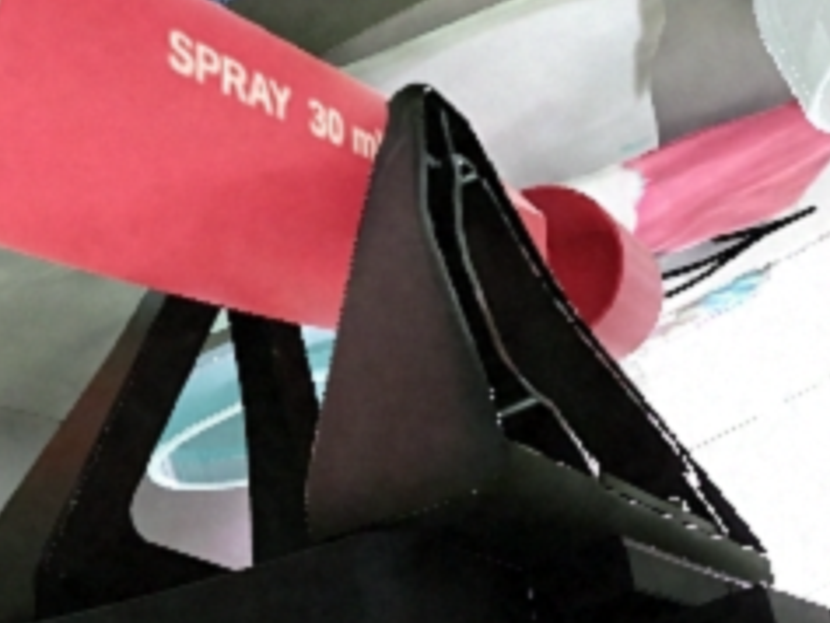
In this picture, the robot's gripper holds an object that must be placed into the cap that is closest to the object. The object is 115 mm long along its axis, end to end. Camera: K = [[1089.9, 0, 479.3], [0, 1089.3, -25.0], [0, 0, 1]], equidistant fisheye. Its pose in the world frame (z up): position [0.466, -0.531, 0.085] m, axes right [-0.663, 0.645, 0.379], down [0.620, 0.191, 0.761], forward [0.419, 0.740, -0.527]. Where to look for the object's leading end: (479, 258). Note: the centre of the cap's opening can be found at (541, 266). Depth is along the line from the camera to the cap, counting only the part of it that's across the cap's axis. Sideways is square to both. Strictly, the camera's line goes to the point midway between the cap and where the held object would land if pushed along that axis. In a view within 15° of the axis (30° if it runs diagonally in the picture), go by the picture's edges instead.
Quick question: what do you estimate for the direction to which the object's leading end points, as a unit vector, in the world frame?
[0.23, 0.97, 0.08]
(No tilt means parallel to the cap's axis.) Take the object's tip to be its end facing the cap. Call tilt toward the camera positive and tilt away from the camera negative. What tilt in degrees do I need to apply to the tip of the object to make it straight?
-6°
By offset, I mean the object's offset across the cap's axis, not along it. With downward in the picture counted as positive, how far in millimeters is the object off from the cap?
+4 mm
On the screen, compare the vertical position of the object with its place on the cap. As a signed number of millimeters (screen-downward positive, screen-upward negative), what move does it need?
-4 mm
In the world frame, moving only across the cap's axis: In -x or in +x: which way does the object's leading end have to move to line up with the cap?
-x
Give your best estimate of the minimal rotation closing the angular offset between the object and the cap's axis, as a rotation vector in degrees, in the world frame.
[-2, 1, -8]
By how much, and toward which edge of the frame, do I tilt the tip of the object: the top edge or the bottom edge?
5° toward the bottom edge
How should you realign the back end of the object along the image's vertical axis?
Tilt it up
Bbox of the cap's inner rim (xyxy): [467, 189, 619, 344]
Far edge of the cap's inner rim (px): (478, 231)
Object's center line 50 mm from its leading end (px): (296, 192)
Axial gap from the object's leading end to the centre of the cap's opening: 28 mm
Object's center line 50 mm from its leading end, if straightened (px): (337, 180)
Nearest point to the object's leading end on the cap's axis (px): (487, 234)
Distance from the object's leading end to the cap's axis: 4 mm
